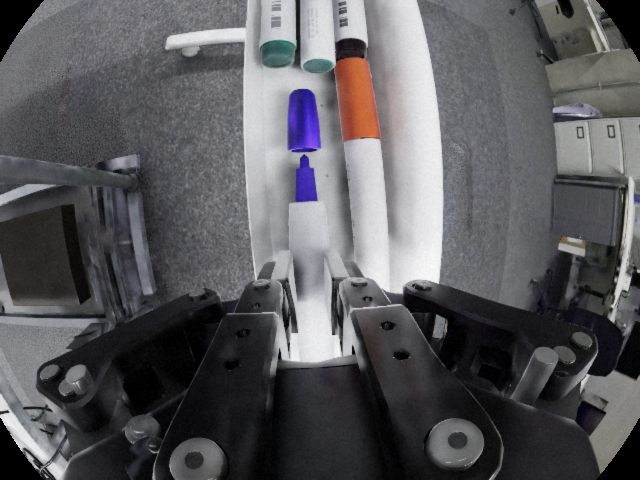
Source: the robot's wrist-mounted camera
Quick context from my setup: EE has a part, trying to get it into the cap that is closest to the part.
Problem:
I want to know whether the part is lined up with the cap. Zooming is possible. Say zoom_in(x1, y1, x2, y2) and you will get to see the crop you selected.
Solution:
zoom_in(260, 120, 370, 230)
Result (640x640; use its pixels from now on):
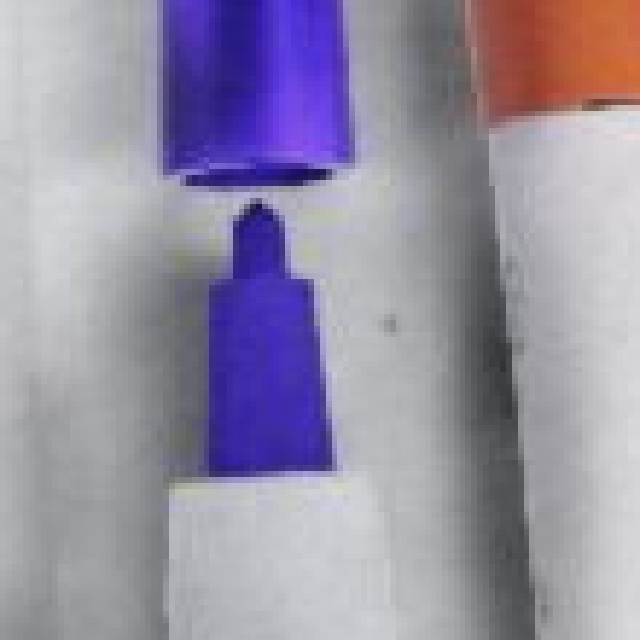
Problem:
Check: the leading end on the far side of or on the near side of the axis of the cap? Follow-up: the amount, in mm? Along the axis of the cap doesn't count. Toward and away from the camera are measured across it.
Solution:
Unclear from this view: probably between 2.0 mm to the near side and 10.0 mm to the far side. A closer look or another angle would help.
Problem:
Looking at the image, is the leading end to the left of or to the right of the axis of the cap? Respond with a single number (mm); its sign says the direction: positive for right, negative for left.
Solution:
-0.2
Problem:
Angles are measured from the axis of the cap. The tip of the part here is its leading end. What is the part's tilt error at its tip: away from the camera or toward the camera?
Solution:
The tip is off by 6° away from the camera.
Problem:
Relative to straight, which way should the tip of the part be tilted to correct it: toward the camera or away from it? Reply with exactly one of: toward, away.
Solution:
toward
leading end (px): [256, 197]
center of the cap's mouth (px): [257, 177]
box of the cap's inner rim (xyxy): [180, 164, 334, 189]
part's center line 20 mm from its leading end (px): [270, 453]
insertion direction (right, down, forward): [-0.05, -0.98, -0.20]
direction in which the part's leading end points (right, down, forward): [-0.06, -0.99, -0.10]
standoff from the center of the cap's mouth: 1.6 mm
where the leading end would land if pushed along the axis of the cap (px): [255, 177]
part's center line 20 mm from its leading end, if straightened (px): [270, 454]
